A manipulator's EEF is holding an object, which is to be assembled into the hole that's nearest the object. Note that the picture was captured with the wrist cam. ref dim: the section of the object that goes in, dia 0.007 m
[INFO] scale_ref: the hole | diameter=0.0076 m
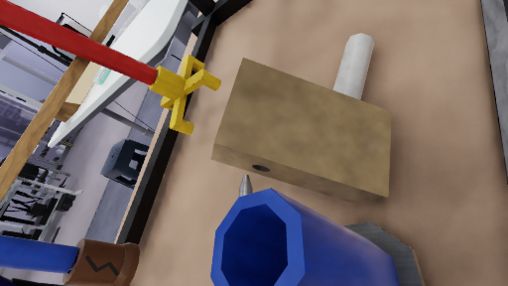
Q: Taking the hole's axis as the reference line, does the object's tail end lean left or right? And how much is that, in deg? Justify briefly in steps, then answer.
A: Leading end at [246, 175]
10 mm back along its center line: [245, 195]
If it were straight, that would be at [240, 194]
The difference has a component of 4.8 px right
At about 2.01 px/mm, that's 4.8 / 2.01 = 2.4 mm
Its tail end leans asin(2.4 / 10) = 14° that way, so its leading end points left
Answer: right, 14°

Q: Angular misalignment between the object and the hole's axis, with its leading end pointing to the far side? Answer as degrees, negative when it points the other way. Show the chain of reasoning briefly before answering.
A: If it were straight, the object would be seen about 76° from end-on
It's seen about 79° from end-on
Its tail end leans 79 - 76 = 3° to the far side, so its leading end points to the near side
Answer: -3

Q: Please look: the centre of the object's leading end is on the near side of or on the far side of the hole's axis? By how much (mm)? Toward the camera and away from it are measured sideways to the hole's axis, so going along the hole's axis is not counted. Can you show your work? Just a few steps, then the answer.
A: Leading end at [246, 175], hole at [260, 168]
Gap along the axis ≈ 3.1 mm
Pushed straight in, it lands at [247, 169]
Its miss has a component of 4.5 px to the far side
Scale that way ≈ 0.55 px/mm
Offset = 4.5 / 0.55 = 8.2 mm
Answer: far side, 8.2 mm
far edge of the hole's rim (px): [260, 170]
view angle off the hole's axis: 74°
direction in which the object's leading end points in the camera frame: [0.01, -0.95, 0.32]
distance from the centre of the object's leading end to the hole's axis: 10.3 mm
